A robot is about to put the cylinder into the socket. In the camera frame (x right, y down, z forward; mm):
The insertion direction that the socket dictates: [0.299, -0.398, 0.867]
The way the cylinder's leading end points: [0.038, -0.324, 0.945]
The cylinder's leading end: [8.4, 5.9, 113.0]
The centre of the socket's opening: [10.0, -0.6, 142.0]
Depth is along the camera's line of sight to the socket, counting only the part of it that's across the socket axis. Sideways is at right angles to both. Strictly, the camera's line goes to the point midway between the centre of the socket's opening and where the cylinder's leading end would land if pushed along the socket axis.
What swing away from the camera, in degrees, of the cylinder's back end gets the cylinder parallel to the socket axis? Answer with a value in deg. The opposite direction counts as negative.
11.8
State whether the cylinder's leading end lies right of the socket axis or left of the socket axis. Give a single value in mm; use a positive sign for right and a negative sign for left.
3.9
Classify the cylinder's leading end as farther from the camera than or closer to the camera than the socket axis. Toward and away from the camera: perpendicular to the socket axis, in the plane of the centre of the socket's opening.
closer
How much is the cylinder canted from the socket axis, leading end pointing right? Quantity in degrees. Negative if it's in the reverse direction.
-11.3
